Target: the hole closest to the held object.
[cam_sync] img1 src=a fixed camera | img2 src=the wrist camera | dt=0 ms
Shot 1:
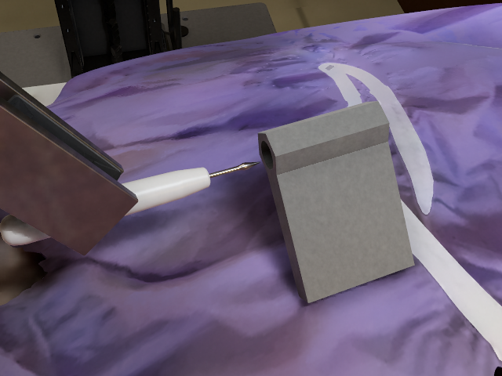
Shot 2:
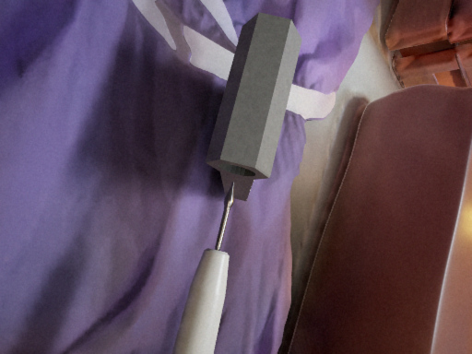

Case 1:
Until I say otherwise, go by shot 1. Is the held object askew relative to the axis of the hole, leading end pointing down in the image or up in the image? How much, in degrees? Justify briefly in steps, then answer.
Leading end at (260, 162)
50 mm back along its center line: (120, 200)
If it were straight, that would be at (120, 203)
The difference has a component of 2.8 px up in the image
At about 3.03 px/mm, that's 2.8 / 3.03 = 0.9 mm
Its rear end leans asin(0.9 / 50) = 1° that way, so its leading end points down in the image
Answer: 1 degree down
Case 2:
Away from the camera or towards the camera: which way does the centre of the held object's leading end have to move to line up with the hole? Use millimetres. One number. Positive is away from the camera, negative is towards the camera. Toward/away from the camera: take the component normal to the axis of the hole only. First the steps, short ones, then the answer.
Shot 1: leading end at (260, 162), hole at (267, 155)
Shot 2: leading end at (233, 181), hole at (237, 170)
Let g be the gap along the axis, d the offset away from shot 1's camera, and s the offset downward in shot 1
s ≈ 1.6 mm
In shot 1 it looks 3.0 mm out along the axis: 0.96 g + 0.29 d = 3.0
In shot 2 it looks -0.2 mm across the axis (right is positive): -0.98 d + 0.18 s = -0.2
Solving: g = 3.0 mm, d = 0.5 mm
Answer: -0.5
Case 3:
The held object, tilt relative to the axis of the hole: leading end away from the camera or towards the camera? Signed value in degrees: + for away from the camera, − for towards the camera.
+1
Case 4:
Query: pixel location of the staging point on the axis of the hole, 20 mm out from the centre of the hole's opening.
(213, 171)
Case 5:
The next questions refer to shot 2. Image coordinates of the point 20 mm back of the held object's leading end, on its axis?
(216, 252)
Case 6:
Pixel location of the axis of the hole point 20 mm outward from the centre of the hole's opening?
(219, 241)
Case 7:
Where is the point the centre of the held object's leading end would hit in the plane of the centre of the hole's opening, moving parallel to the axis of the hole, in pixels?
(236, 171)
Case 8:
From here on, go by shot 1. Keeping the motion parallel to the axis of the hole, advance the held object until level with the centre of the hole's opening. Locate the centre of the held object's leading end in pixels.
(267, 159)
